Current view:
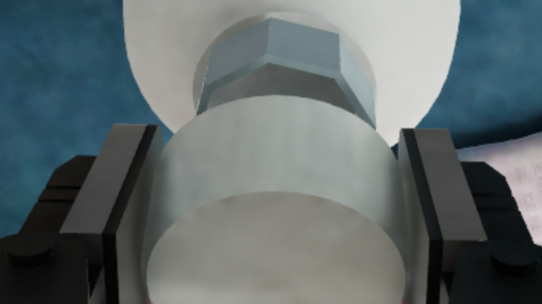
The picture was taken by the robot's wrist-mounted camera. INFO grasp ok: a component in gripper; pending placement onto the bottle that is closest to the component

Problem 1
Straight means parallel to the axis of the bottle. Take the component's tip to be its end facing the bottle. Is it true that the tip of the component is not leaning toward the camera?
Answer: No
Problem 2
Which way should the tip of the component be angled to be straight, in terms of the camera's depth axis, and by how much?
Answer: Away from the camera, 11°
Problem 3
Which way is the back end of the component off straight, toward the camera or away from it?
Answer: Away from the camera, by 11°.
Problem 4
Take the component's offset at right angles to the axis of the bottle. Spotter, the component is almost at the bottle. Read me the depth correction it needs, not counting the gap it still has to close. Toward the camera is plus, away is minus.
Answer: -1.7 mm
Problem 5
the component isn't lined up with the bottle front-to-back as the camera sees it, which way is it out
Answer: forward, toward the camera
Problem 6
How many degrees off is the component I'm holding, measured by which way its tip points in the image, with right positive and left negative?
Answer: -2°
